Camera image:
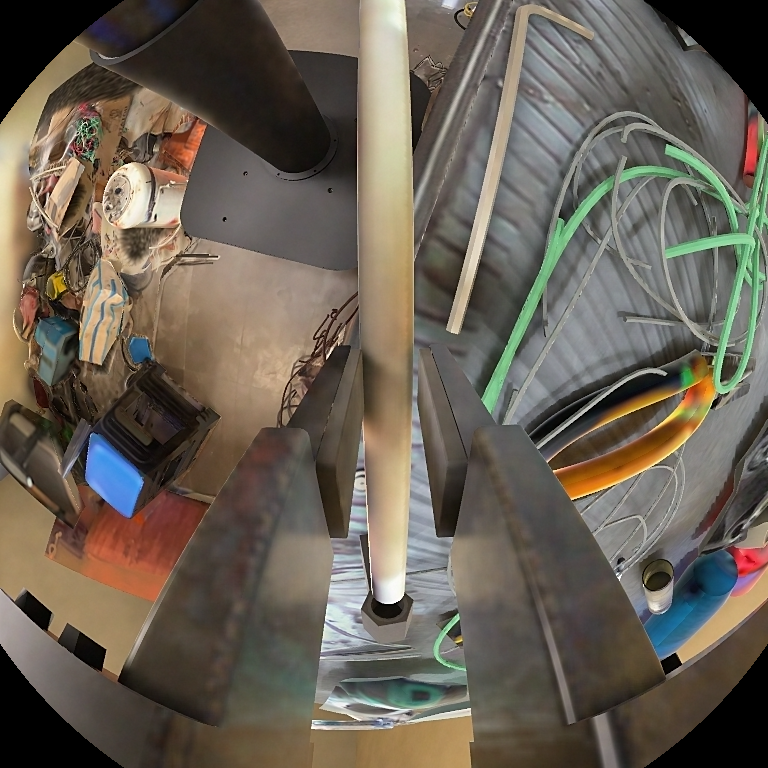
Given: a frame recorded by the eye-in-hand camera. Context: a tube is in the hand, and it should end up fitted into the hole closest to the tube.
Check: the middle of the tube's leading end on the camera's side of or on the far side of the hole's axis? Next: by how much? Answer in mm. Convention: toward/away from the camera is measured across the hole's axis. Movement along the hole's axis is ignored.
2 mm to the far side

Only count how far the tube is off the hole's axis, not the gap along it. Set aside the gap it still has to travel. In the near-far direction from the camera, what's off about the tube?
It's too far from the camera.

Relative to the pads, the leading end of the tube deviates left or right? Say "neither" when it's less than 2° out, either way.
neither
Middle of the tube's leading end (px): [388, 591]
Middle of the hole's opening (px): [387, 604]
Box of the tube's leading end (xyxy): [371, 579, 404, 604]
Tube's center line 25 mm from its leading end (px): [388, 558]
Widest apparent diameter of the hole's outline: 33 px
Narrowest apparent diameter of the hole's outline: 27 px
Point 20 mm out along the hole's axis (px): [387, 584]
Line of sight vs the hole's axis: 27.3°
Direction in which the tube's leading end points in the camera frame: [0.01, 0.95, 0.32]
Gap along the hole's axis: 11 mm
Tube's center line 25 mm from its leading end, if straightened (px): [388, 562]
